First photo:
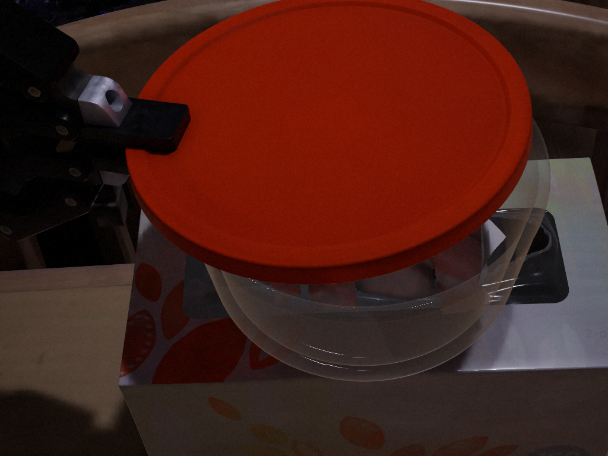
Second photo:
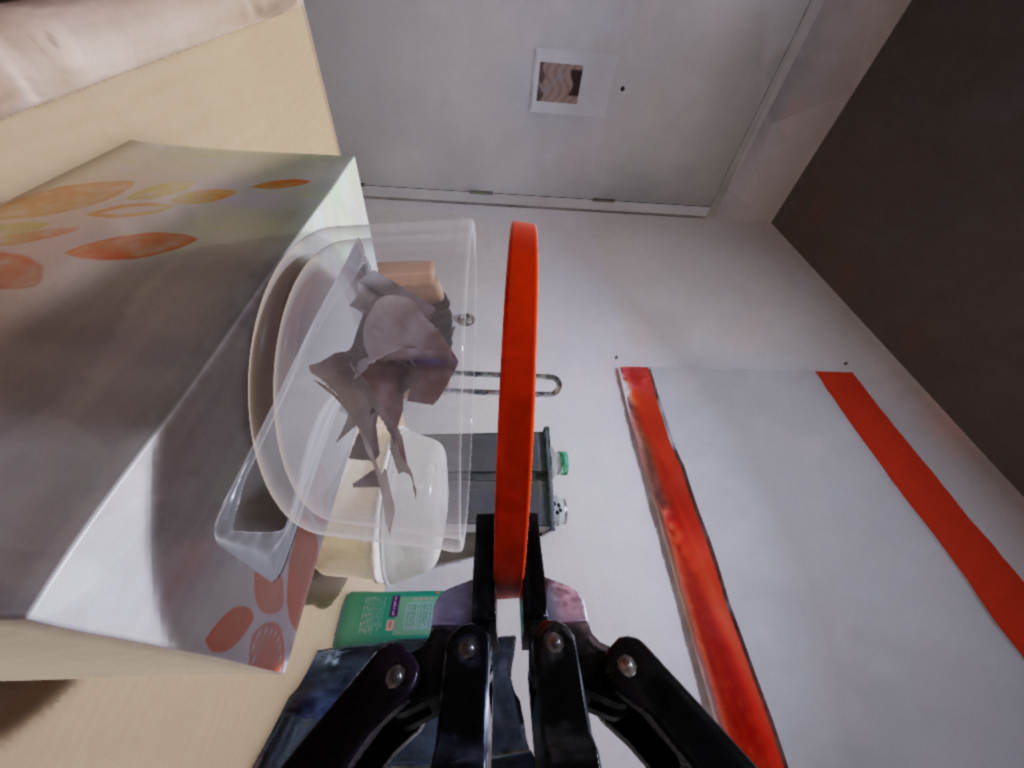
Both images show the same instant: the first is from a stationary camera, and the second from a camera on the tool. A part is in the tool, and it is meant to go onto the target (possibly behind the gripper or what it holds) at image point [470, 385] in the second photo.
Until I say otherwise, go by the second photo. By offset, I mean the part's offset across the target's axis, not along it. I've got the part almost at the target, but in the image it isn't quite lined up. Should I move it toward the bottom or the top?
top
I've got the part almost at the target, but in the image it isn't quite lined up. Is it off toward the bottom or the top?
bottom
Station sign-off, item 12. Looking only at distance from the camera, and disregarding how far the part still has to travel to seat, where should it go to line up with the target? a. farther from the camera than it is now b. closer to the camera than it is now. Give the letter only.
a
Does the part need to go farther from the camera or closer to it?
Farther from the camera, by 10.6 mm.
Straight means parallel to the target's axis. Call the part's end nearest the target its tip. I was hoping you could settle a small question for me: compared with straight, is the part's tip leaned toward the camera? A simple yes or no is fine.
No
